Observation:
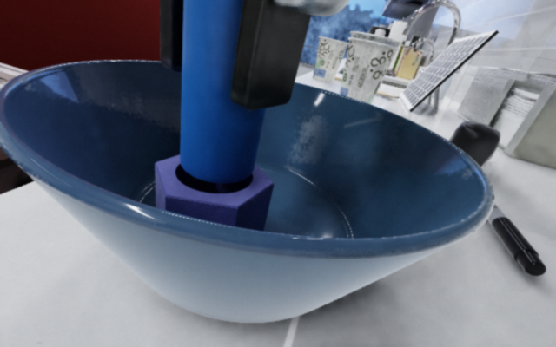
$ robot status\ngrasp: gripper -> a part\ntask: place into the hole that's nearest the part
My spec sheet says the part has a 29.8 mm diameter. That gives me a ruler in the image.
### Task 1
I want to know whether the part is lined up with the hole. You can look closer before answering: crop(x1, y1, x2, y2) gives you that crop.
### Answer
crop(40, 0, 370, 330)
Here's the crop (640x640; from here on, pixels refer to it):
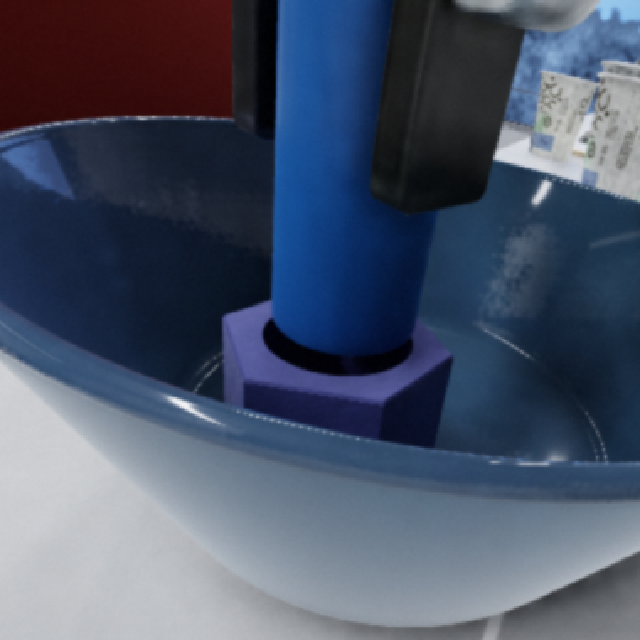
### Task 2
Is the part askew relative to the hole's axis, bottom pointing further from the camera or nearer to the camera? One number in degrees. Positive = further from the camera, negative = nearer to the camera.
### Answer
+5
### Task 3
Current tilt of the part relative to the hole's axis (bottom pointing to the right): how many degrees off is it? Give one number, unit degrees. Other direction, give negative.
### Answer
0
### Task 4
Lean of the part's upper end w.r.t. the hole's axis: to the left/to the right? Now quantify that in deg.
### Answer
0 degrees
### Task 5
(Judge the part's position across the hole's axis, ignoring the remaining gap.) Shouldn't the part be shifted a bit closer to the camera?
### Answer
Yes
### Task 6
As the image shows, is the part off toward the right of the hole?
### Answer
Yes
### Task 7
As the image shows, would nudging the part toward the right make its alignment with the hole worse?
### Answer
Yes
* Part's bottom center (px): (345, 315)
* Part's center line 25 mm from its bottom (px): (358, 203)
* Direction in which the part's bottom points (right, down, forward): [-0.21, 0.82, 0.53]
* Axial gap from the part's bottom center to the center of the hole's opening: 2.7 mm
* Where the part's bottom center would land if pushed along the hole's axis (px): (344, 327)
